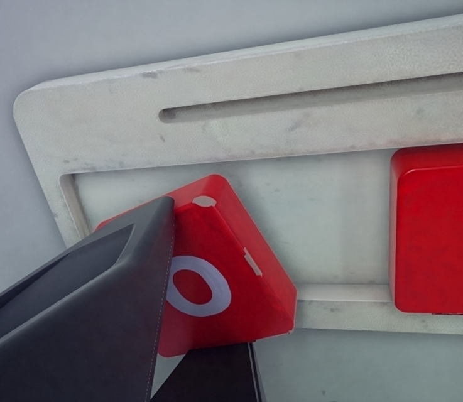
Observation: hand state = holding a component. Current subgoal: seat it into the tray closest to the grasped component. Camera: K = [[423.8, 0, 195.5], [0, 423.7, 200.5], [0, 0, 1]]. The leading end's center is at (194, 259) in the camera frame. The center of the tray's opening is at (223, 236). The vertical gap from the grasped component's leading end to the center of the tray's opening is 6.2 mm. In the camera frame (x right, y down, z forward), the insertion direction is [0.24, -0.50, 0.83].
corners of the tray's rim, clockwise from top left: (55, 174), (408, 146), (402, 302), (102, 295)
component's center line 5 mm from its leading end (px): (187, 276)
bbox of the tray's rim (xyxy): [55, 146, 408, 302]
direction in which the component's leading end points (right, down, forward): [0.26, -0.52, 0.81]
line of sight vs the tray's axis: 37 degrees
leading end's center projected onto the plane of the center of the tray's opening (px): (201, 242)
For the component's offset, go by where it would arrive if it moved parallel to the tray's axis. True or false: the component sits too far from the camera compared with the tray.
True
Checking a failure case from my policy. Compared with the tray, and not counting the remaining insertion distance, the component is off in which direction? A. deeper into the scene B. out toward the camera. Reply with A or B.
A
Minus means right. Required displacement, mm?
-4.0 mm
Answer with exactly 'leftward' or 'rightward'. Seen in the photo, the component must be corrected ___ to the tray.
rightward
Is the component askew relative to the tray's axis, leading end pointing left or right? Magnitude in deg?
right, 1 degree
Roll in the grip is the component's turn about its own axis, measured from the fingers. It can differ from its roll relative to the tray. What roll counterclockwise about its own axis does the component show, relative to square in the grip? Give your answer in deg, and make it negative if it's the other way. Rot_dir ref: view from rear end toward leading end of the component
6
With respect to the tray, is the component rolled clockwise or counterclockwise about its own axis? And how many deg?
counterclockwise, 21 degrees
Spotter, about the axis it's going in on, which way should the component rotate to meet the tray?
Clockwise
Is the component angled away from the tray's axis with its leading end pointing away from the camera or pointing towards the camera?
towards
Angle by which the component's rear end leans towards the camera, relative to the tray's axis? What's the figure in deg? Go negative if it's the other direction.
-2
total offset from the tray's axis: 5.3 mm
